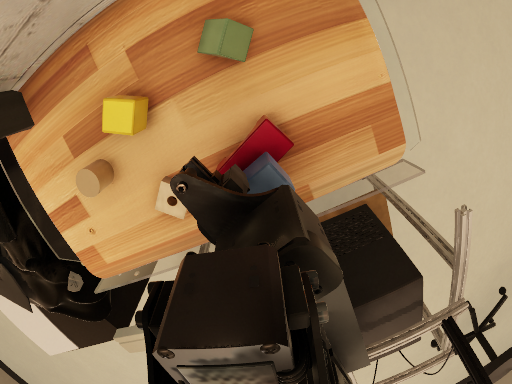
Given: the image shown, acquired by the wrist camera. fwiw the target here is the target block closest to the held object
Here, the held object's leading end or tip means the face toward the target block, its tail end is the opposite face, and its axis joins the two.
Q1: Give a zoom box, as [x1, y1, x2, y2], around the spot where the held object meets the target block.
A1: [160, 60, 370, 270]
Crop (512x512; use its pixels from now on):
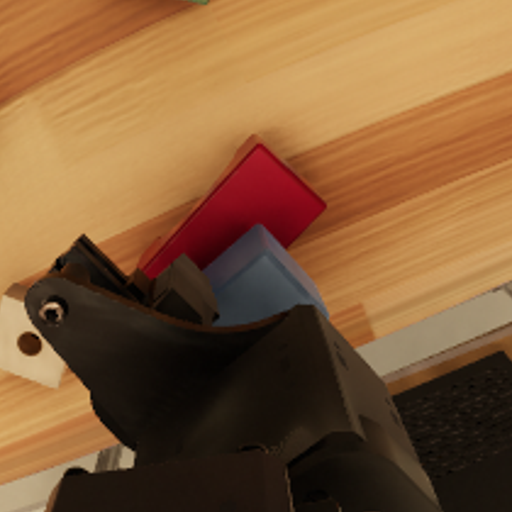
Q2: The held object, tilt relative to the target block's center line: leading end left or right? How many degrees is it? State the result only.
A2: Left, 1.6°
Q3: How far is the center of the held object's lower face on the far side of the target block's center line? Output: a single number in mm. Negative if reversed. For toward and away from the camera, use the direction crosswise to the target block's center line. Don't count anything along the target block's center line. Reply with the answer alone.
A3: 21
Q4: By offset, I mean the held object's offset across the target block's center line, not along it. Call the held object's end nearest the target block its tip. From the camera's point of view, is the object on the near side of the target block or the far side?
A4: The far side.
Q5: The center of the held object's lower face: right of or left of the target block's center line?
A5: Left
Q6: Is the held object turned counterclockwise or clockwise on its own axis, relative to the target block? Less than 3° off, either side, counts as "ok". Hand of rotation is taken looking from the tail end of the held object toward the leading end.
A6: Clockwise
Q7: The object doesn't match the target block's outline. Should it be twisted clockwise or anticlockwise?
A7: anticlockwise
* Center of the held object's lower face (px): [216, 313]
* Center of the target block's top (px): [226, 246]
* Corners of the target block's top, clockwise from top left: [258, 141], [330, 207], [198, 341], [127, 284]
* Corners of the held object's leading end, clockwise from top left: [119, 342], [258, 220], [316, 283], [178, 397]
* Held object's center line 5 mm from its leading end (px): [216, 319]
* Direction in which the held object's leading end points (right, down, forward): [-0.04, -0.40, 0.92]
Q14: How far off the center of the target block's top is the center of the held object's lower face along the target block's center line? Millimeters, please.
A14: Hard to tell from this far: roughly 0 to 11 mm. A closer look would settle it.
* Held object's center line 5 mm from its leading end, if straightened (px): [216, 319]
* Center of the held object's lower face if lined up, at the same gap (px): [226, 248]
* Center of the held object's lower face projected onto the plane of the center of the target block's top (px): [216, 310]
